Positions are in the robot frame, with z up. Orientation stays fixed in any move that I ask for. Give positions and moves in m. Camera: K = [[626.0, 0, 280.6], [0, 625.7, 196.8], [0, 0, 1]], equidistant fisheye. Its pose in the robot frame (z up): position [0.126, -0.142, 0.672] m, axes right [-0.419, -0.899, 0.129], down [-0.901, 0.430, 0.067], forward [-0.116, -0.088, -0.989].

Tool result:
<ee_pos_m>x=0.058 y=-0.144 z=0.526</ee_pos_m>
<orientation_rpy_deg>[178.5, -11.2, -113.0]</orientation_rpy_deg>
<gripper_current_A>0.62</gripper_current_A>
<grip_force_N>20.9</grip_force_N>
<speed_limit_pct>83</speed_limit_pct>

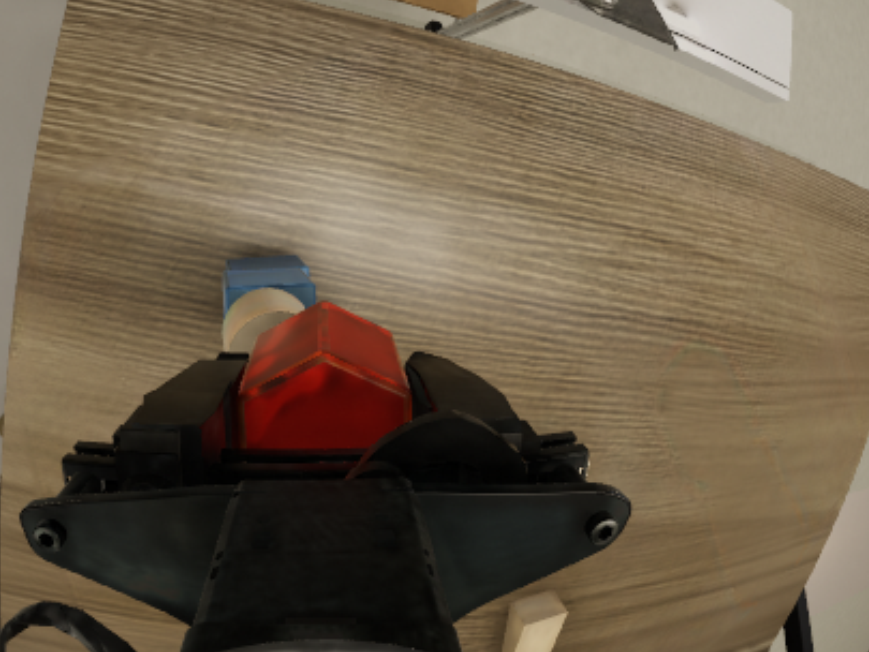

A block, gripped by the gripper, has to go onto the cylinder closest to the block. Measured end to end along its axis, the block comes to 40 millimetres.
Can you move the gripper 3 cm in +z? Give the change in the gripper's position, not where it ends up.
x=0.000 y=0.000 z=0.030
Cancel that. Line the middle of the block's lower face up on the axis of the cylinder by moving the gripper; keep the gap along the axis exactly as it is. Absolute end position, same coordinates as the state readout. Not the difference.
x=0.064 y=-0.134 z=0.526
